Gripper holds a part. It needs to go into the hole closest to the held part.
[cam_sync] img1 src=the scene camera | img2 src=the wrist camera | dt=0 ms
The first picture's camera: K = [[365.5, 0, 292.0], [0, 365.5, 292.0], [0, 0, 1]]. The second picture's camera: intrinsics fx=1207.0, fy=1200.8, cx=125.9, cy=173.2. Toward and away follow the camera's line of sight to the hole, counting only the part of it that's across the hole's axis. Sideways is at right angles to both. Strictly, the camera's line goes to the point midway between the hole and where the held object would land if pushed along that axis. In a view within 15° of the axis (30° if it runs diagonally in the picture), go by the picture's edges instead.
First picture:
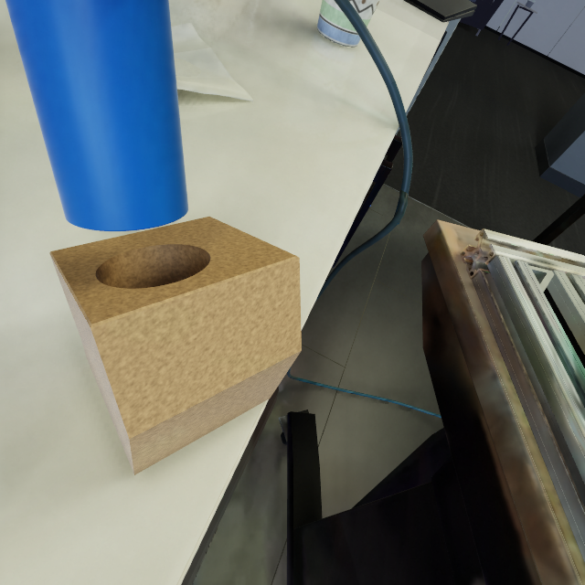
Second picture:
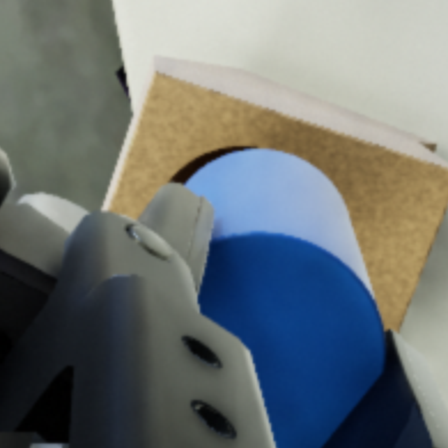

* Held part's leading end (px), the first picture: (130, 211)
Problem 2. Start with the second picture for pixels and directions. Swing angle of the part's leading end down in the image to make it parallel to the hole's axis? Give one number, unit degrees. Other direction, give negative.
1
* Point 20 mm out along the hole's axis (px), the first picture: (139, 193)
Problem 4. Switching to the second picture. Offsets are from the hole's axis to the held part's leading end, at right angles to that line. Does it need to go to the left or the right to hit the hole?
left
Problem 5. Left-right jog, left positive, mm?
1.7 mm
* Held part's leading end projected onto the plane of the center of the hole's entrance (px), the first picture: (143, 265)
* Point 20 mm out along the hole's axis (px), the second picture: (249, 260)
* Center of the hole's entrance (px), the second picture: (240, 232)
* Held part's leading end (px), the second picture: (258, 237)
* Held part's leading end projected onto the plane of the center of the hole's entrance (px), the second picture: (250, 217)
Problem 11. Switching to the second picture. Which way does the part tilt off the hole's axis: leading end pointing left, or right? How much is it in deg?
Right, 5 deg
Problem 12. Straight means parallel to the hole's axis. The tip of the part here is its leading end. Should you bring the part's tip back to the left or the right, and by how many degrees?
The left, 5°
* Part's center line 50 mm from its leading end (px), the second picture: (260, 334)
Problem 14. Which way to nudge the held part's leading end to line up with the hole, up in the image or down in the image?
Down
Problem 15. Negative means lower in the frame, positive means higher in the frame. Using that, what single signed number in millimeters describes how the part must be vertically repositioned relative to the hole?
-2.8 mm
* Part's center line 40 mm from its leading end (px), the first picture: (96, 25)
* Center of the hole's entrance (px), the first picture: (155, 263)
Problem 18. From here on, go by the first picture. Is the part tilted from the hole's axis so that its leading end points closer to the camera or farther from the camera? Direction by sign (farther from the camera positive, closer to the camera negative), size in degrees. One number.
4
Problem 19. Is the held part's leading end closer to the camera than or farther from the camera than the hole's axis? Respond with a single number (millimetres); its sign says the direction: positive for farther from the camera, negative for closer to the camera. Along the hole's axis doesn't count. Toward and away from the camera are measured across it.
0.0
